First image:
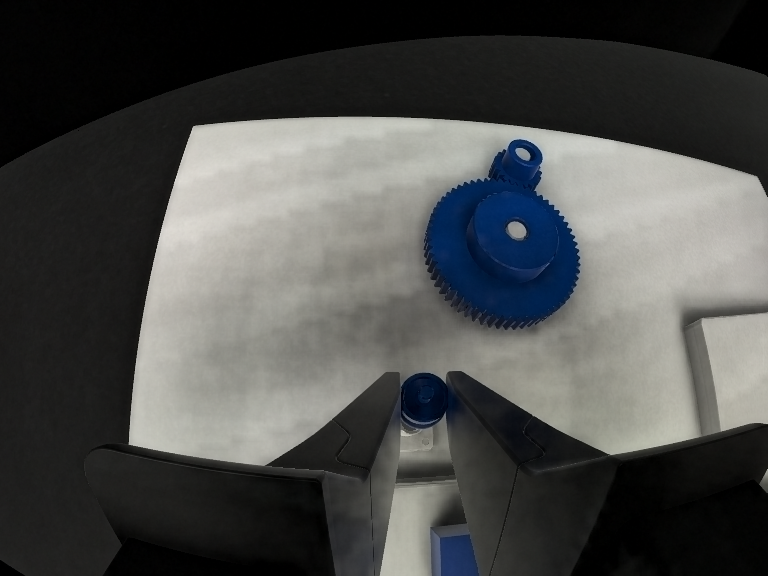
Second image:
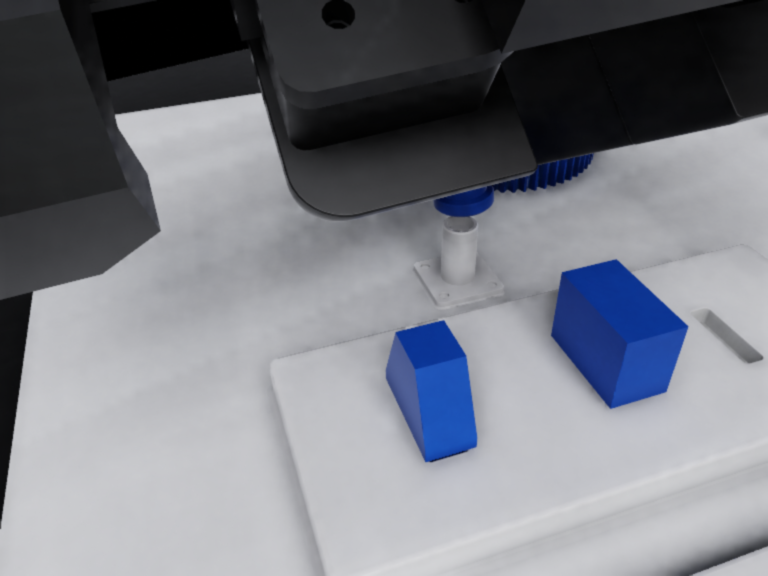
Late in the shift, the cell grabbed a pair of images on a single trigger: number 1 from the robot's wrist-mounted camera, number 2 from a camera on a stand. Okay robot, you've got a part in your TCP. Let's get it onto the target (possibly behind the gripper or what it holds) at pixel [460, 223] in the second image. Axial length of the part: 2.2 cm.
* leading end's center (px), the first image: (421, 405)
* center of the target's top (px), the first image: (411, 420)
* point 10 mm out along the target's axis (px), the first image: (416, 418)
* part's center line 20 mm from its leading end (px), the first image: (426, 393)
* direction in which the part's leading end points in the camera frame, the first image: [0.03, 0.43, 0.90]
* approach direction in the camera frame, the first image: [-0.06, 0.39, 0.92]
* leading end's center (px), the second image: (463, 202)
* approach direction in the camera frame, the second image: [0.03, 0.79, 0.62]
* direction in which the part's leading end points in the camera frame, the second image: [0.12, 0.79, 0.60]
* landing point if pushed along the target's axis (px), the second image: (463, 212)
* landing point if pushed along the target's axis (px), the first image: (419, 406)
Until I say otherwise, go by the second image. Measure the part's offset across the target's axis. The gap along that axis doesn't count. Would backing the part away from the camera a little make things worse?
Yes
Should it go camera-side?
Yes.
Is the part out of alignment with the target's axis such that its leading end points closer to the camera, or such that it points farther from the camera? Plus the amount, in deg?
0°
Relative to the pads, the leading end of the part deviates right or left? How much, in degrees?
Can't tell exactly from this view: somewhere between 11° left and 21° right. I'd look again from closer, or from another side.
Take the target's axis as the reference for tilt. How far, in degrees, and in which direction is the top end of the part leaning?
5° to the left
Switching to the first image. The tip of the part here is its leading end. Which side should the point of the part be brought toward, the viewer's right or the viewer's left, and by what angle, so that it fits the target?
The viewer's left, 5°
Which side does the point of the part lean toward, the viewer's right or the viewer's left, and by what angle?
The viewer's right, 5°
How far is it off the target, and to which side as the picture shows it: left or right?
2.4 mm to the right
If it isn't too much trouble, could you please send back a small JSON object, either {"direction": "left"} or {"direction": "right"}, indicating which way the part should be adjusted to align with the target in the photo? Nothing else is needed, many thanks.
{"direction": "left"}
